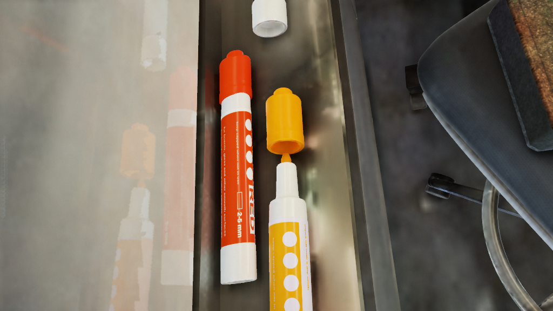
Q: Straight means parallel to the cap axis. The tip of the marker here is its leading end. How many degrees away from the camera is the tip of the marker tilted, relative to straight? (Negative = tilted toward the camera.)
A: 3.2°

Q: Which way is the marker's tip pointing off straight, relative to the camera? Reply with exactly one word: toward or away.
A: away

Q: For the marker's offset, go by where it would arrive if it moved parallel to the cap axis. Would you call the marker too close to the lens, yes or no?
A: No

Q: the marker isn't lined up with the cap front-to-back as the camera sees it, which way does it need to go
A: forward, toward the camera

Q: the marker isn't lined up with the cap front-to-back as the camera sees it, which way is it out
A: back, away from the camera
